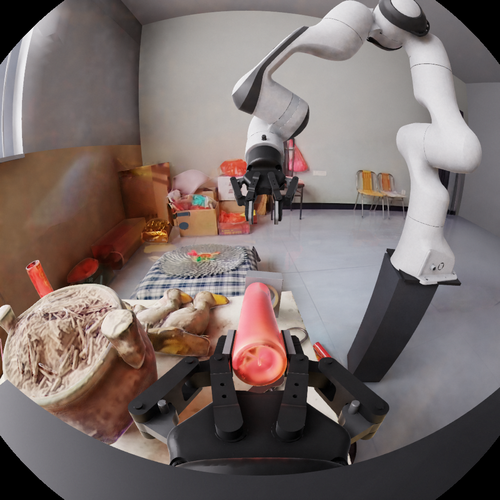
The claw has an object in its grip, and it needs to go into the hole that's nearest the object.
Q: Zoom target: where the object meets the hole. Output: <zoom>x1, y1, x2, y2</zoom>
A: <zoom>210, 260, 310, 360</zoom>
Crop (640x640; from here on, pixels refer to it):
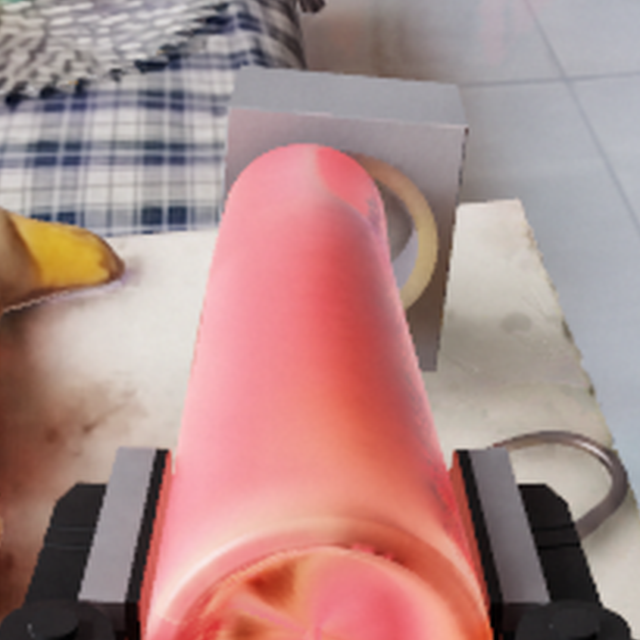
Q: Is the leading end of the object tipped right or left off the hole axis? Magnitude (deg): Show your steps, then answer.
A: Leading end at [304, 219]
50 mm back along its center line: [308, 281]
If it were straight, that would be at [294, 306]
The difference has a component of 11.9 px right
At about 5.03 px/mm, that's 11.9 / 5.03 = 2.4 mm
Its tail end leans asin(2.4 / 50) = 3° that way, so its leading end points left
Final answer: left, 3°
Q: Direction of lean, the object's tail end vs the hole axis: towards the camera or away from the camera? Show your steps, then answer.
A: Leading end at [304, 219]
50 mm back along its center line: [308, 281]
If it were straight, that would be at [294, 306]
The difference has a component of 24.8 px towards the camera
At about 4.55 px/mm, that's 24.8 / 4.55 = 5.5 mm
Its tail end leans asin(5.5 / 50) = 6° that way, so its leading end points away from the camera
Final answer: towards
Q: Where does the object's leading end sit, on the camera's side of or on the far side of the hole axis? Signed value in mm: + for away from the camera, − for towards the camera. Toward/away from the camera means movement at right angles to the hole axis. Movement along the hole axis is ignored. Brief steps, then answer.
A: Leading end at [304, 219], hole at [335, 244]
Gap along the axis ≈ 4.4 mm
Pushed straight in, it lands at [305, 212]
Its miss has a component of 29.4 px towards the camera
Scale that way ≈ 3.9 px/mm
Offset = 29.4 / 3.9 = 7.5 mm
Final answer: -7.5
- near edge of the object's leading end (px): [310, 141]
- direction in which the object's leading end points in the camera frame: [0.02, -0.05, 1.00]
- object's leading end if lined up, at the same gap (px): [335, 251]
